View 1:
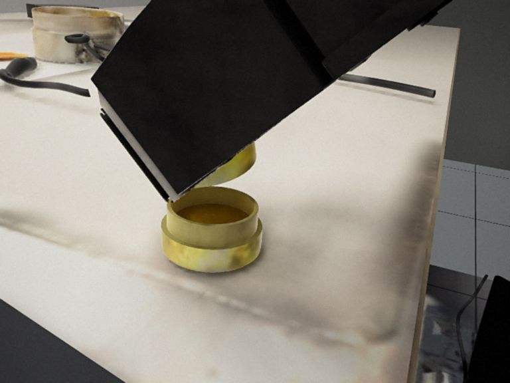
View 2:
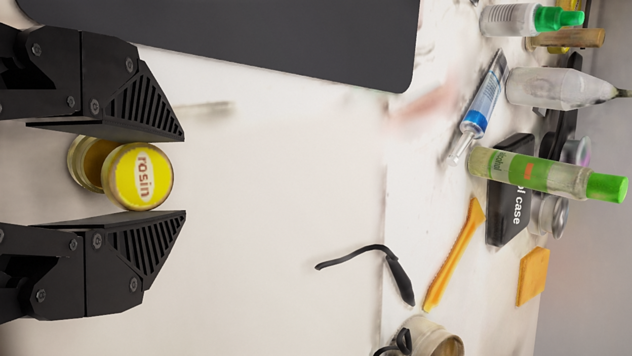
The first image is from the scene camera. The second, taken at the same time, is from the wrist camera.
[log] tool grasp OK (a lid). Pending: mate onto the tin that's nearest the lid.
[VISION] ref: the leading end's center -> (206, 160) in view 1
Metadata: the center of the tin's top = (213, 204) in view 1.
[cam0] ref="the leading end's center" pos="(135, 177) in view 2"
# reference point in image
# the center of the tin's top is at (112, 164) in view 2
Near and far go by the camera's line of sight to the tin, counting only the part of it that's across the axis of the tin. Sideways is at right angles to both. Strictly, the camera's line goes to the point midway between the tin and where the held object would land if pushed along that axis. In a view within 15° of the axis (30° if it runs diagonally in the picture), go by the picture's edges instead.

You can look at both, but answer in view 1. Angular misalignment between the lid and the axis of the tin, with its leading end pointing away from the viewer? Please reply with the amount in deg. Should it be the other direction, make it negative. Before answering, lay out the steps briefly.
Leading end at (206, 160)
10 mm back along its center line: (200, 130)
If it were straight, that would be at (207, 128)
The difference has a component of 1.3 px toward the viewer
At about 1.04 px/mm, that's 1.3 / 1.04 = 1.2 mm
Its back end leans asin(1.2 / 10) = 7° that way, so its leading end points away from the viewer
=> 7
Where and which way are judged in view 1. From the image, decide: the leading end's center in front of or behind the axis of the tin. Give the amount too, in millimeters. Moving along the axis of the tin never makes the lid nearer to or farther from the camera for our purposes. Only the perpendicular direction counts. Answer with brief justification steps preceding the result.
View 1: leading end at (206, 160), tin at (213, 204)
View 2: leading end at (135, 177), tin at (112, 164)
Let g be the gap along the axis, d the offset away from view 1's camera, and s the offset to the right in view 1
s ≈ -2.4 mm
In view 1 it looks 12.7 mm out along the axis: 0.9 g + 0.43 d = 12.7
In view 2 it looks 10.7 mm out along the axis: 0.38 g + 0.82 d - 0.43 s = 10.7
Solving: g = 10.9 mm, d = 6.7 mm
=> behind, 6.7 mm
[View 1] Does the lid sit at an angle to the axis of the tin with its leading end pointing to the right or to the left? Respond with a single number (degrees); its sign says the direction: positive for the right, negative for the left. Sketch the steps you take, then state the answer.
Leading end at (206, 160)
10 mm back along its center line: (200, 130)
If it were straight, that would be at (207, 128)
The difference has a component of 6.4 px to the left
At about 3.51 px/mm, that's 6.4 / 3.51 = 1.8 mm
Its back end leans asin(1.8 / 10) = 10° that way, so its leading end points to the right
=> 10
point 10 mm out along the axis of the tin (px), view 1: (214, 172)
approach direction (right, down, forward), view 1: [-0.07, 0.91, 0.41]
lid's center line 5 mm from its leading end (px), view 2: (140, 176)
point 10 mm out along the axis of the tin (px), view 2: (121, 167)
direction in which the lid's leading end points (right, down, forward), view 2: [-0.73, 0.02, 0.68]
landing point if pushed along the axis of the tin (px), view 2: (125, 172)
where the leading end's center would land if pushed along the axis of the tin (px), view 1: (205, 194)
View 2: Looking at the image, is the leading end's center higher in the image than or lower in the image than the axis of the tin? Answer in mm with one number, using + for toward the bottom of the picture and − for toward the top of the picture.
1.0
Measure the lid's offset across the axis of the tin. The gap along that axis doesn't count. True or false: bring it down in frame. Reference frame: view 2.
False
